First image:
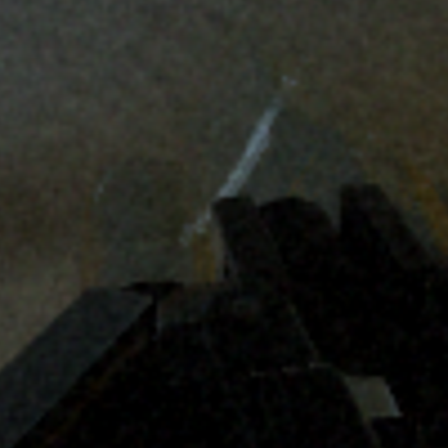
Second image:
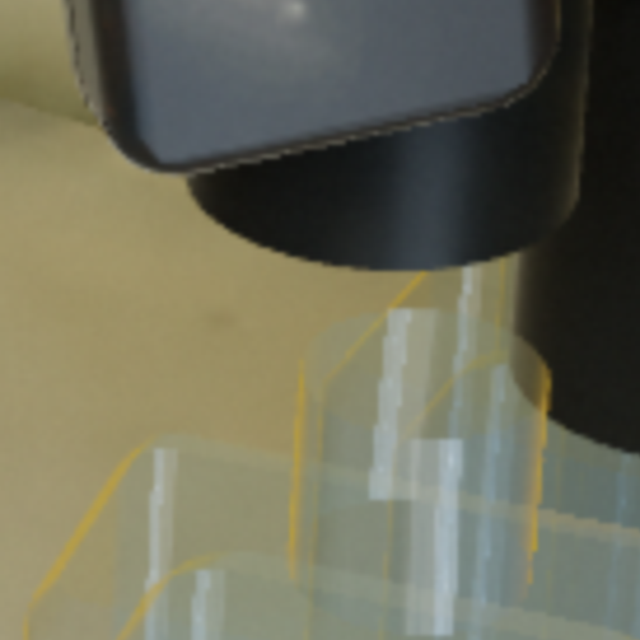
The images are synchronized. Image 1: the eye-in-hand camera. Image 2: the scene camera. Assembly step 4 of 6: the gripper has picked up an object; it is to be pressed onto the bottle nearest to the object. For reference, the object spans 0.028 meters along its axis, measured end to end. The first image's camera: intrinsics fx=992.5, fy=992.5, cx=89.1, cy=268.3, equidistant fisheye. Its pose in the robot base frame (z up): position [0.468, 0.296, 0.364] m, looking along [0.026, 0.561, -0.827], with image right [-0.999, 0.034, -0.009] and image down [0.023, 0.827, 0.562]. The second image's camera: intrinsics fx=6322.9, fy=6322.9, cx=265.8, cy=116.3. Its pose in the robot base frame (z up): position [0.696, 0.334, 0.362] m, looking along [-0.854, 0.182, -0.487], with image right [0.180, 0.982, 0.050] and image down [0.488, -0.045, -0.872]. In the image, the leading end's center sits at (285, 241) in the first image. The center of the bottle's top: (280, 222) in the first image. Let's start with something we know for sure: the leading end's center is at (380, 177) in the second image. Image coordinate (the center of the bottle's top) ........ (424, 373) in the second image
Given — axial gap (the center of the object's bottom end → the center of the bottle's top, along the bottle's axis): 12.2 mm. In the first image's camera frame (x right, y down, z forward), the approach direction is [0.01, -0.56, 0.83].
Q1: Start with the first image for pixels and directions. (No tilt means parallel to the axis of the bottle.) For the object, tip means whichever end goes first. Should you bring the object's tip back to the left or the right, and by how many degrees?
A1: The right, 2°

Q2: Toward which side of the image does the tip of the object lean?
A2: Left

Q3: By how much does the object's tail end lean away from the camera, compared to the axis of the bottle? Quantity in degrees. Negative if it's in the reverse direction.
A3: 1

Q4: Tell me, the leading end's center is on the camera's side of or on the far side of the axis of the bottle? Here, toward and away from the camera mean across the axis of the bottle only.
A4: Camera's side

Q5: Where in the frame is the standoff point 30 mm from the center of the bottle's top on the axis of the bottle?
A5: (306, 312)

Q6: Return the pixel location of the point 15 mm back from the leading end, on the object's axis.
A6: (301, 288)

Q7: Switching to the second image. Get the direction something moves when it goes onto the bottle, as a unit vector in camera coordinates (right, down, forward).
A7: [-0.05, 0.87, 0.49]

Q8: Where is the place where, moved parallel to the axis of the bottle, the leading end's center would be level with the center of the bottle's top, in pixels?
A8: (366, 390)

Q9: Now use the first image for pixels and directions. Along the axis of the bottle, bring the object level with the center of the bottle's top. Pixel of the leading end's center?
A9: (275, 208)

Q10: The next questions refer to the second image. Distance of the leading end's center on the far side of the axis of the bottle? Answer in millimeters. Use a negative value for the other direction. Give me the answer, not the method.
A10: -2.0

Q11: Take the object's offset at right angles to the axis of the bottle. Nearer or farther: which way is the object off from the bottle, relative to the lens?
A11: Nearer
